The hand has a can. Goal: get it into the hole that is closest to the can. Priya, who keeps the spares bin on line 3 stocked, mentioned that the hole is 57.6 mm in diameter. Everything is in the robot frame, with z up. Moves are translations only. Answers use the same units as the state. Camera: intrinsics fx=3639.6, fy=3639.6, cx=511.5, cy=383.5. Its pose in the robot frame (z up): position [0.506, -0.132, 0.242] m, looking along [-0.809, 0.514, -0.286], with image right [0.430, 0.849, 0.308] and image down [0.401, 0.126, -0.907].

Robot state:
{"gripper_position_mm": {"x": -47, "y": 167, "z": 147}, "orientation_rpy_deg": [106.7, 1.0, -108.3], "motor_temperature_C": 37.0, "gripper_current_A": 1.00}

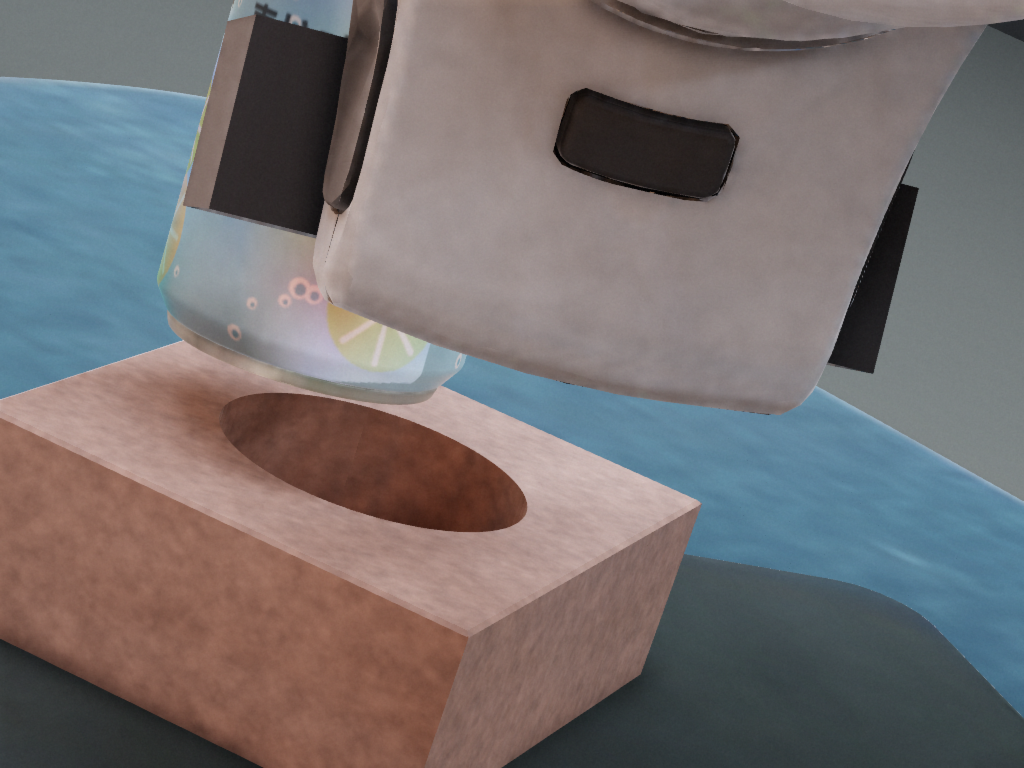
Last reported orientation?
[106.7, 1.0, -108.3]

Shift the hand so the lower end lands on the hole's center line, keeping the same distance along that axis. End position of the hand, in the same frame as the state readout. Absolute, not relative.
{"x": -41, "y": 184, "z": 147}
